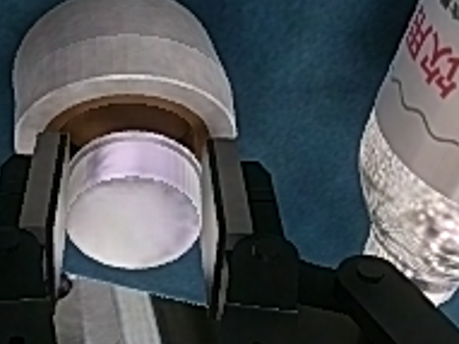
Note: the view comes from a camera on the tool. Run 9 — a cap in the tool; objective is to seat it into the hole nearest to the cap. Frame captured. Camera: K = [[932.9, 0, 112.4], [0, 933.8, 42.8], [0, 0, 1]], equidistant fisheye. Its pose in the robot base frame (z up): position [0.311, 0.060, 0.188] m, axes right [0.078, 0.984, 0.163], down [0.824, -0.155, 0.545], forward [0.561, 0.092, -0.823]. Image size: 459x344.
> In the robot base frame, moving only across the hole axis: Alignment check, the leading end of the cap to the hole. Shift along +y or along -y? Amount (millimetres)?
-y, 1.7 mm
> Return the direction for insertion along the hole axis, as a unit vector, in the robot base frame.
[-0.26, 0.16, -0.95]
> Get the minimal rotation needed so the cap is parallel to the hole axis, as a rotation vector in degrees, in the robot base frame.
[-2, 14, 3]
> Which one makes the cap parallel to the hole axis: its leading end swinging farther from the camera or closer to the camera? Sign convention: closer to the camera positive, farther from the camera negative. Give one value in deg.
15
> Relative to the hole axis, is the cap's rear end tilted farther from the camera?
no
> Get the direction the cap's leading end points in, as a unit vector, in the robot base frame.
[-0.01, 0.20, -0.98]
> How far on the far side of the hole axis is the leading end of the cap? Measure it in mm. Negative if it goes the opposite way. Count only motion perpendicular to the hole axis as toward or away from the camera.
1.8
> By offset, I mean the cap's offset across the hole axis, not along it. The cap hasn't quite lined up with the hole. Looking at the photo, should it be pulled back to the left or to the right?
It should be pulled back to the left.
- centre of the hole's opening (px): (125, 145)
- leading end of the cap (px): (134, 182)
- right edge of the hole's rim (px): (196, 143)
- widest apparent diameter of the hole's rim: 143 px
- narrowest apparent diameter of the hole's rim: 80 px
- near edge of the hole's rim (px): (123, 103)
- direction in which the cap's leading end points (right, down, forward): [0.04, -0.57, 0.82]
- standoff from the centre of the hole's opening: 9.1 mm
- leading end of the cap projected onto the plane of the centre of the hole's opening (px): (133, 149)
